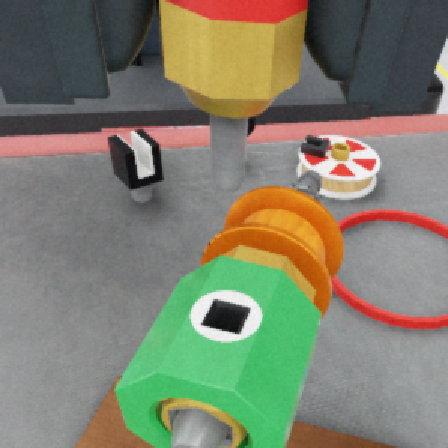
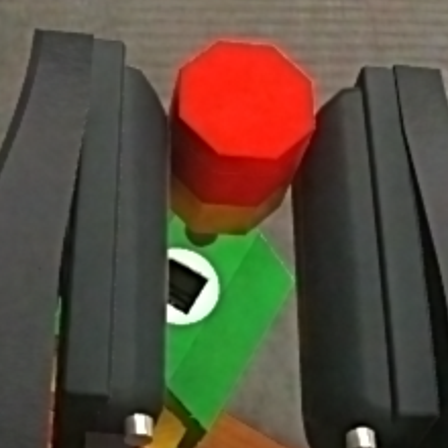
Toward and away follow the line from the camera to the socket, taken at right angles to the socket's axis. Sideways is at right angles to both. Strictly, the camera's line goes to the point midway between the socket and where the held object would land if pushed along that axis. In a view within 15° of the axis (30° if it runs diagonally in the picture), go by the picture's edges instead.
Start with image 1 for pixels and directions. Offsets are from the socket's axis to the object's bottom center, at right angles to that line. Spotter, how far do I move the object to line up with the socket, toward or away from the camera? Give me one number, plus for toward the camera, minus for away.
+2.7 mm

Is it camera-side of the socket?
No.

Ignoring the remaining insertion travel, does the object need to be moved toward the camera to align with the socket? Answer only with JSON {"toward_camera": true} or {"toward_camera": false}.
{"toward_camera": true}

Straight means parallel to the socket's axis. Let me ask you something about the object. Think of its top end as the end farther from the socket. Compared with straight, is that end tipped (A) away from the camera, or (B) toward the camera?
B

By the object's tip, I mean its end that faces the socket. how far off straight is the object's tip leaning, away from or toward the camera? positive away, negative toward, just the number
+2°
